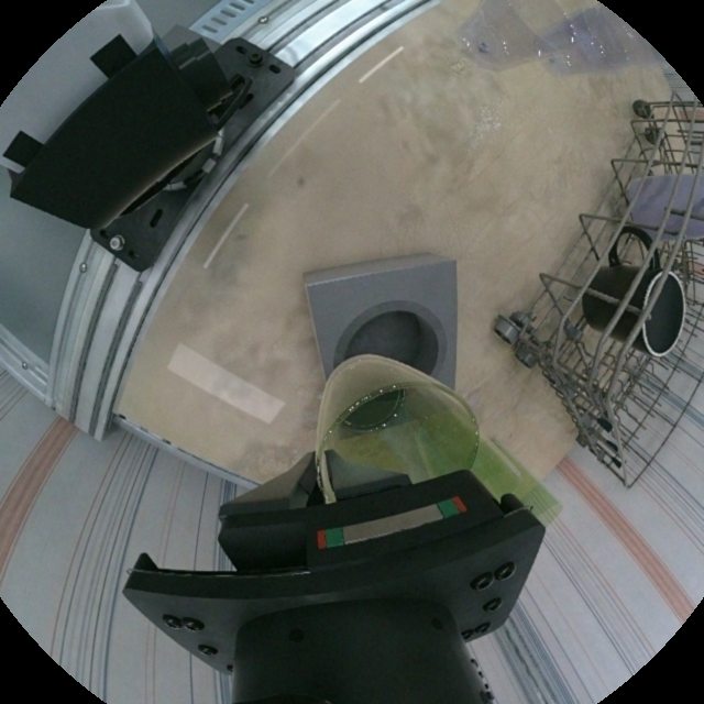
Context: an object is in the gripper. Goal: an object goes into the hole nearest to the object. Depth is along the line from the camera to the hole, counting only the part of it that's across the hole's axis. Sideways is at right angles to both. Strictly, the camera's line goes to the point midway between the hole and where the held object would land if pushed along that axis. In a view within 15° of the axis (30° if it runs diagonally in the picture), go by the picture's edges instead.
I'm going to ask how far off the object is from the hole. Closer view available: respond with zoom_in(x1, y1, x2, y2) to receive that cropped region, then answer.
zoom_in(190, 220, 530, 560)
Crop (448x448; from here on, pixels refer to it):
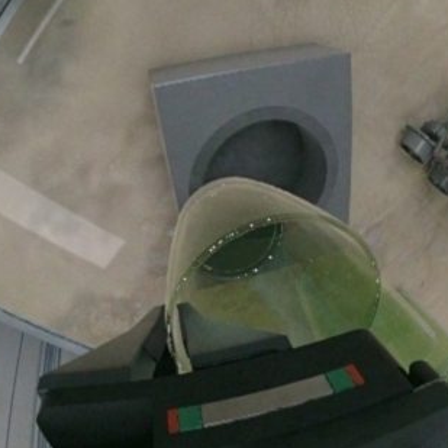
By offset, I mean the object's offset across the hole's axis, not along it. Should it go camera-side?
Yes.
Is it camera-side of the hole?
No.
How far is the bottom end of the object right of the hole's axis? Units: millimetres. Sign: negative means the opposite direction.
-31.9
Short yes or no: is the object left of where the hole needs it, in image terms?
Yes
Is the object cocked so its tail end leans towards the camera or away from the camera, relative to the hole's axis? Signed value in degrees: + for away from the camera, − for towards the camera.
-12
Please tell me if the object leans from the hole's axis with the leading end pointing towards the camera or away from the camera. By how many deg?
12° away
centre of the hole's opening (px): [267, 183]
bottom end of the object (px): [230, 229]
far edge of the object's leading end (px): [256, 268]
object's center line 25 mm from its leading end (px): [241, 247]
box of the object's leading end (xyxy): [176, 176, 282, 277]
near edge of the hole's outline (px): [238, 130]
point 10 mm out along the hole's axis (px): [273, 191]
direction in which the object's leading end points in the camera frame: [-0.17, -0.23, 0.96]
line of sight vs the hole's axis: 34°
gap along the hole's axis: 11.7 mm
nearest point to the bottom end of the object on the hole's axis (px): [275, 192]
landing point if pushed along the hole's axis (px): [225, 219]
